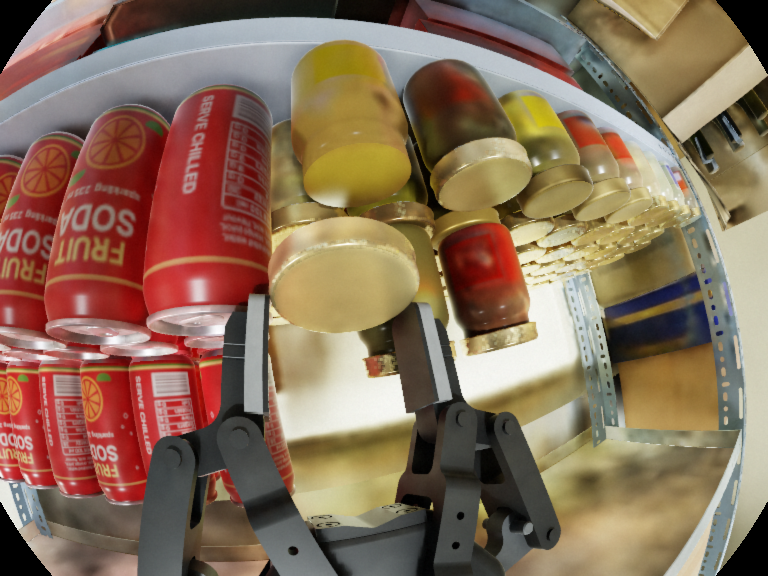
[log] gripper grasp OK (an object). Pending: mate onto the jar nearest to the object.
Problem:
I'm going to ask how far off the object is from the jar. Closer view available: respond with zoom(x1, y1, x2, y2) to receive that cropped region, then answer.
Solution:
zoom(130, 130, 420, 420)
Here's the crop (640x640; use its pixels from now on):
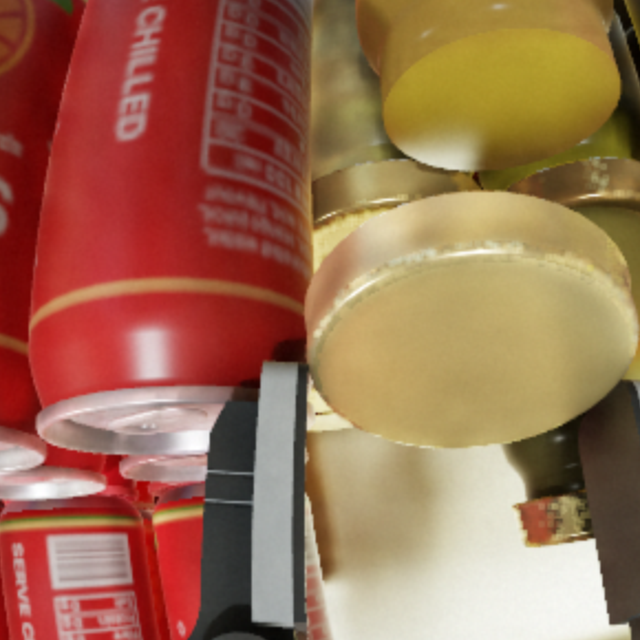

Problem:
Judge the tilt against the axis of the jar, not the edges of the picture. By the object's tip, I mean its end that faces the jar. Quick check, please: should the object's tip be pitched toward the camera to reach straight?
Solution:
Yes

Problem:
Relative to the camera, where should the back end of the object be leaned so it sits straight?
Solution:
Away from the camera
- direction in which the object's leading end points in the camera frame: [-0.18, -0.80, 0.58]
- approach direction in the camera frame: [-0.19, -0.95, 0.24]
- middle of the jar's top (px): x=503, y=109
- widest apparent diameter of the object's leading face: 326 px
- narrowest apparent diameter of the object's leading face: 214 px

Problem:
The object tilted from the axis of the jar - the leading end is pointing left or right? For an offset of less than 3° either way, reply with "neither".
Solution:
neither
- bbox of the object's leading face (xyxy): [304, 188, 628, 404]
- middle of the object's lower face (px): x=469, y=315
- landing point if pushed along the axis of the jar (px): x=441, y=116
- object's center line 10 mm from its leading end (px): x=475, y=367
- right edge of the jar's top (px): x=621, y=93
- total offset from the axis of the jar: 11.3 mm
